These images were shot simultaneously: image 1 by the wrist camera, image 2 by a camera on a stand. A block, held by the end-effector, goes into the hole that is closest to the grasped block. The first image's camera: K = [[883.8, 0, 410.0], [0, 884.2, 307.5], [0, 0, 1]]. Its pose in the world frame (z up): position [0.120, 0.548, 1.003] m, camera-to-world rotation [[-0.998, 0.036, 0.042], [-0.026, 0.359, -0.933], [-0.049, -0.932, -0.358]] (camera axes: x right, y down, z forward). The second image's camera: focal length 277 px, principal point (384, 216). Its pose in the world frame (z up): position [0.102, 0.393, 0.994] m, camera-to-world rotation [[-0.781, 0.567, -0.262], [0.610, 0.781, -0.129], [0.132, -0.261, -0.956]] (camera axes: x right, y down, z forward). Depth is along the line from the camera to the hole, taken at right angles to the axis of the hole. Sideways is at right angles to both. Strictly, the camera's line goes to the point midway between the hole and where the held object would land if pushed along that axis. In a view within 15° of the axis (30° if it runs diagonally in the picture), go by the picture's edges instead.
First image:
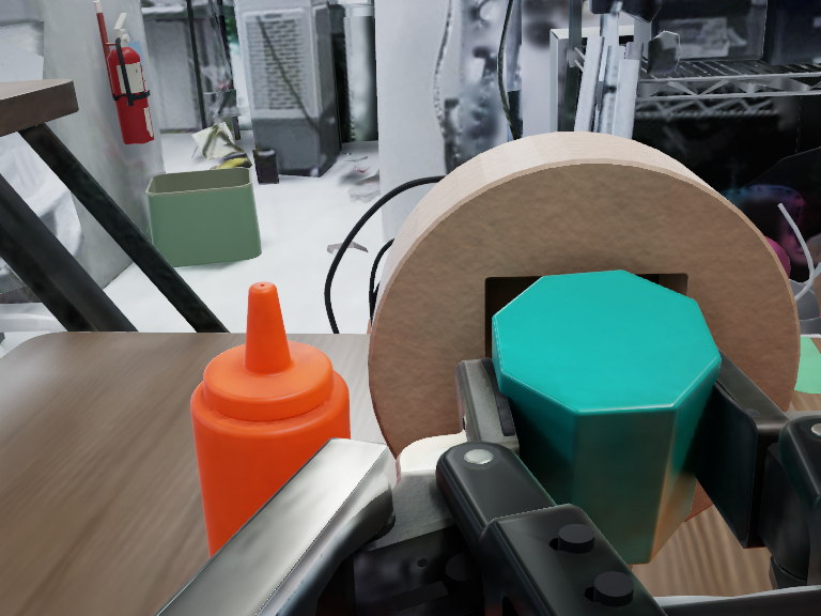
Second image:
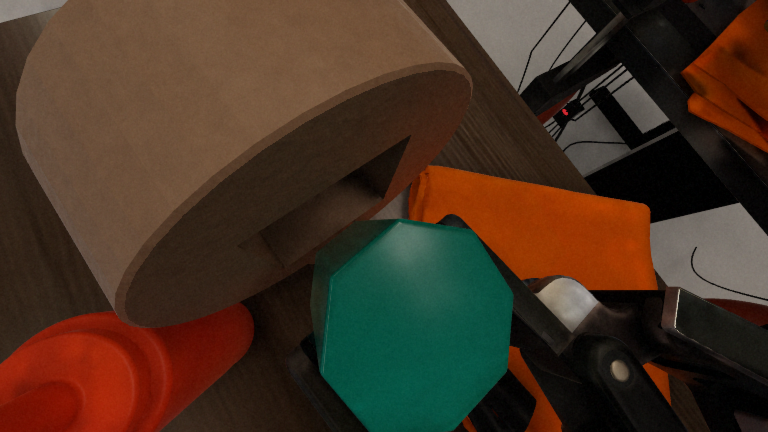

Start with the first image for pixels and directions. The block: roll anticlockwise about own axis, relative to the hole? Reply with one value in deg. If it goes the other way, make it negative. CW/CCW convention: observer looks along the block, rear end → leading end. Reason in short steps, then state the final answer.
Across its leading end, its midline runs from (531, 355) to (621, 347)
Matched to the hole, that would run from (531, 354) to (621, 349)
So it's rolled about 2° anticlockwise
=> 2

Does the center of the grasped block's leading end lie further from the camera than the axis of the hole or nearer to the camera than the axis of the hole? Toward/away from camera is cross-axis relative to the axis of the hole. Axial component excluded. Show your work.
The first image: leading end at (576, 351), hole at (582, 372)
The second image: leading end at (346, 239), hole at (335, 214)
Let g be the gap along the axis, d the offset away from the first image's camera, and s the offset to the right in the first image
s ≈ 0.4 mm
In the first image it looks -4.3 mm out along the axis: 0.45 g + 0.89 d = -4.3
In the second image it looks 6.4 mm out along the axis: 0.97 g + 0.23 d - 0.05 s = 6.4
Solving: g = 8.8 mm, d = -9.3 mm
=> Nearer

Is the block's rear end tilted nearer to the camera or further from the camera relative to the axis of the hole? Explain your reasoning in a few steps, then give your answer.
If it were straight, the block would be seen about 25° from end-on
It's seen about 42° from end-on
Its rear end leans 42 - 25 = 17° further from the camera, so its leading end points nearer to the camera
=> Further
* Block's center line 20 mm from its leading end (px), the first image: (598, 421)
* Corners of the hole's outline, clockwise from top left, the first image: (484, 277), (688, 273), (672, 460), (485, 463)
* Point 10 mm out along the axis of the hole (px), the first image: (589, 393)
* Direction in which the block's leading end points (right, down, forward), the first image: [-0.05, -0.60, 0.80]
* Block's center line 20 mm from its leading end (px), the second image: (396, 301)
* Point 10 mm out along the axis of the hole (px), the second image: (357, 243)
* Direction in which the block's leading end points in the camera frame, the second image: [-0.60, -0.79, -0.16]
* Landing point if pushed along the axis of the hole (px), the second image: (325, 211)
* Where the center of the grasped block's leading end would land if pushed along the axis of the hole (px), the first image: (570, 334)
